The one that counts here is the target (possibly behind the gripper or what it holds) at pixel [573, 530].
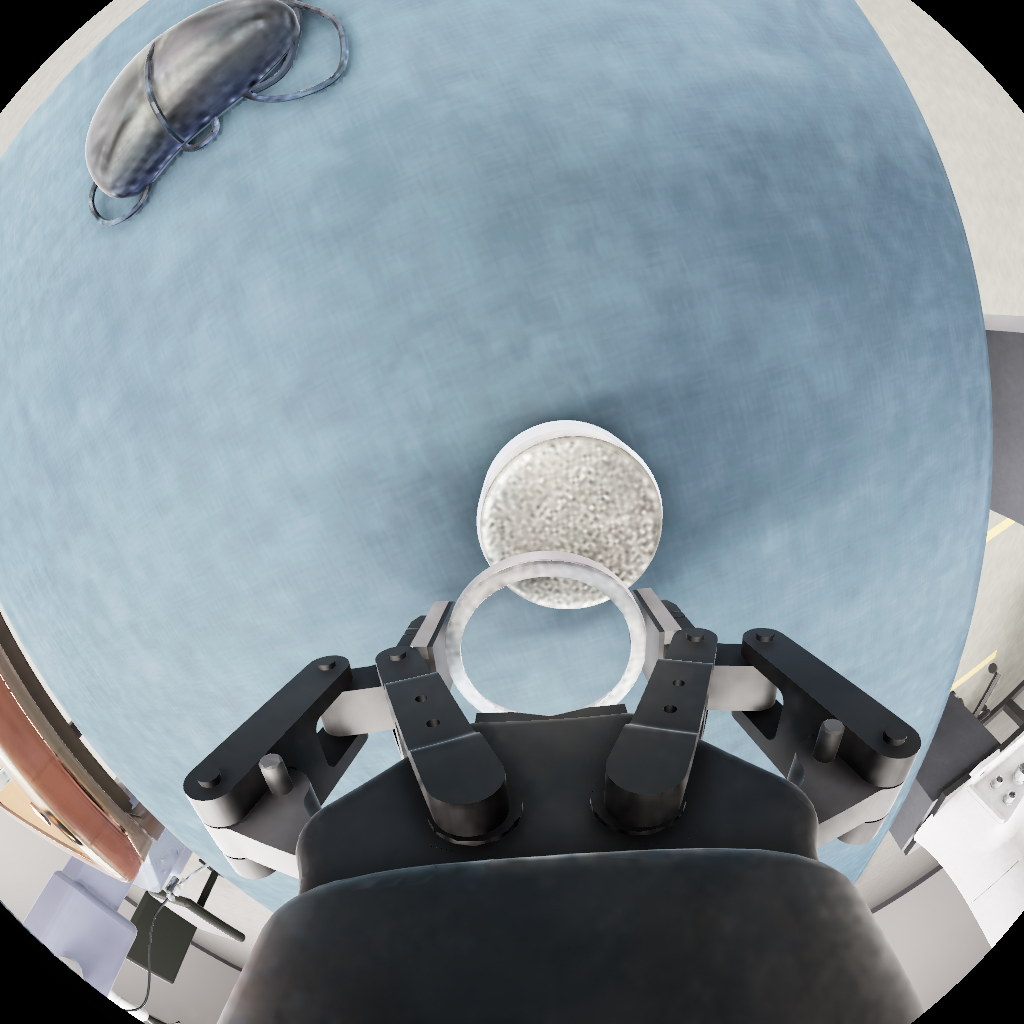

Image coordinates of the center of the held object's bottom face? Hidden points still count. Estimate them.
[545, 642]
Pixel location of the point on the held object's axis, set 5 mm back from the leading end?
[546, 650]
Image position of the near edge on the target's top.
[558, 438]
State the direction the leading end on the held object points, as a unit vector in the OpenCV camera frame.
[0.03, -0.24, 0.97]
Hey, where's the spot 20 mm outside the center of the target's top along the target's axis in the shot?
[582, 558]
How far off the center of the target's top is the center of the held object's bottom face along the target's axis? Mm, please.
6.6 mm
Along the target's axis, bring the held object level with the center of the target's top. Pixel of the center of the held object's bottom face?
[544, 631]
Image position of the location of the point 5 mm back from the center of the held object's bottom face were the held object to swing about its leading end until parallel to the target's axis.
[546, 652]
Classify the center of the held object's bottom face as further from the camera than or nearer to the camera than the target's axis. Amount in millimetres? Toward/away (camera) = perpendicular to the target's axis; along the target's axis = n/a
Further, 33.6 mm
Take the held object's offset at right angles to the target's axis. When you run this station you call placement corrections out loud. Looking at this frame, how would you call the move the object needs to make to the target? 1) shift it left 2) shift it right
2
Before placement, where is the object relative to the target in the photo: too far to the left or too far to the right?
It's too far to the left.
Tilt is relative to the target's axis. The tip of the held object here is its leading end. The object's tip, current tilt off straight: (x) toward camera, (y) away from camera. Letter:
y
